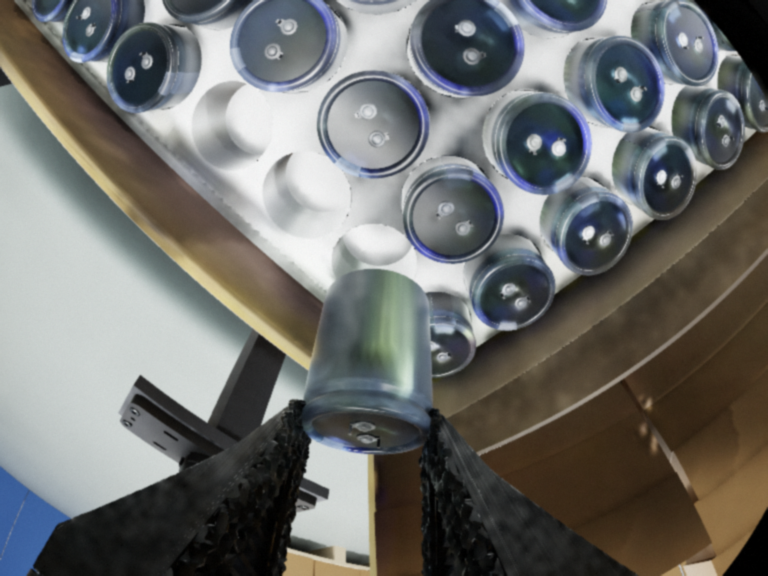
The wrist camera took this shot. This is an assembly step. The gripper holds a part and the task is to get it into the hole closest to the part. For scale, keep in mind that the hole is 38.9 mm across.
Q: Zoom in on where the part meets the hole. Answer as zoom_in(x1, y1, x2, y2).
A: zoom_in(180, 170, 530, 520)
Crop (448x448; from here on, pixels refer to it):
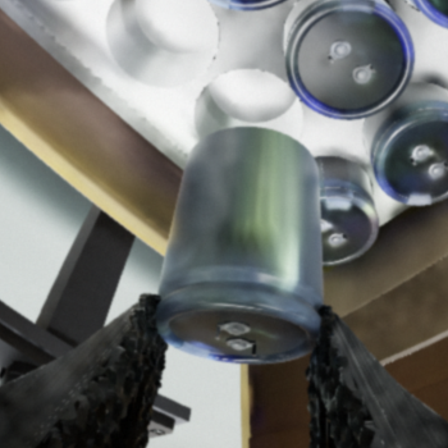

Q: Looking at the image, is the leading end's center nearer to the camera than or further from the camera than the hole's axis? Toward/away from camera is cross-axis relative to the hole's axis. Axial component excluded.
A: Nearer

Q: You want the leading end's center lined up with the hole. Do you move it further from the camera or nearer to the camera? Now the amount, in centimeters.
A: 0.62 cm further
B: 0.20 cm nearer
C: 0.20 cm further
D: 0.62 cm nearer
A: C

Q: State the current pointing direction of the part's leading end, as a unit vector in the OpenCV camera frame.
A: [0.05, -0.71, 0.71]

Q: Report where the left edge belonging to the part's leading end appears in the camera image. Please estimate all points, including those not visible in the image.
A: (185, 165)

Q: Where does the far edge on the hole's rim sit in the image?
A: (242, 166)

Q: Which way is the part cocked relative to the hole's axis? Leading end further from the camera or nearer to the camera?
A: Nearer

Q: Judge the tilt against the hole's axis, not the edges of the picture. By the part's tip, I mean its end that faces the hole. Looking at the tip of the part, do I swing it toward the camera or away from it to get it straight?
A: Away

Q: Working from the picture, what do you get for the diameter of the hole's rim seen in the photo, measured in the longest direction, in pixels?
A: 110

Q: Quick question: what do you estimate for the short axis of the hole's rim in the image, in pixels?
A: 96

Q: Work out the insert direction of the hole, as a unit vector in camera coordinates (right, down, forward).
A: [0.04, -0.54, 0.84]

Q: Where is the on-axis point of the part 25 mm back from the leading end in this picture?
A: (245, 246)

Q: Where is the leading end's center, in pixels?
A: (251, 173)

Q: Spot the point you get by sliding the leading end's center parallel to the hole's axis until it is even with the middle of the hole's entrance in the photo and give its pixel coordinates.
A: (257, 117)

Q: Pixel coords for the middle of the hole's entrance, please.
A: (248, 120)

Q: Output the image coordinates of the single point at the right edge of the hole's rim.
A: (303, 127)

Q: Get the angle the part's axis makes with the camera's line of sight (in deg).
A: 48
